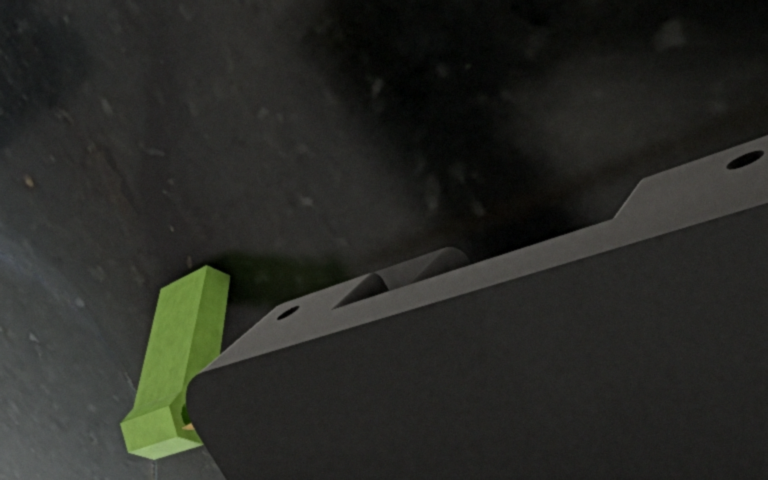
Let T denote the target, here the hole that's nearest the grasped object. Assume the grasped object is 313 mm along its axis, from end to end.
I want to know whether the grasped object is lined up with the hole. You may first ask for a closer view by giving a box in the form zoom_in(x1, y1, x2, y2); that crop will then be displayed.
zoom_in(150, 370, 260, 480)
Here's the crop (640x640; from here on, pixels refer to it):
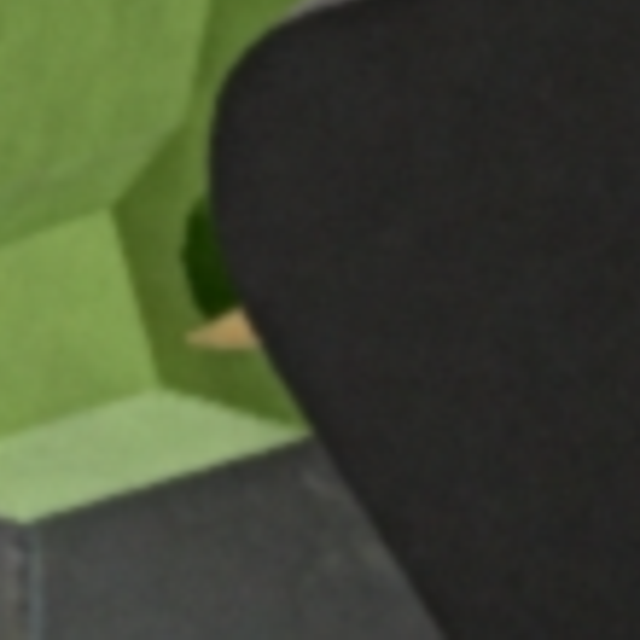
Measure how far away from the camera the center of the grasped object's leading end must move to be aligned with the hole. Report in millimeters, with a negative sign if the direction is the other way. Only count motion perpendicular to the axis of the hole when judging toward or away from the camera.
+6.3
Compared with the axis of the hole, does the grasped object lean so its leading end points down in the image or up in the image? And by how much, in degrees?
Can't tell exactly from this view: probably between 14° up and 15° down. A closer look or another angle would help.
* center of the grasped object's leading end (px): (190,339)
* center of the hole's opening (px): (261,258)
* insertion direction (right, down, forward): [-0.70, 0.32, 0.64]
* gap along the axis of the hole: 1.0 mm
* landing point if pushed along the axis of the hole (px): (179,343)
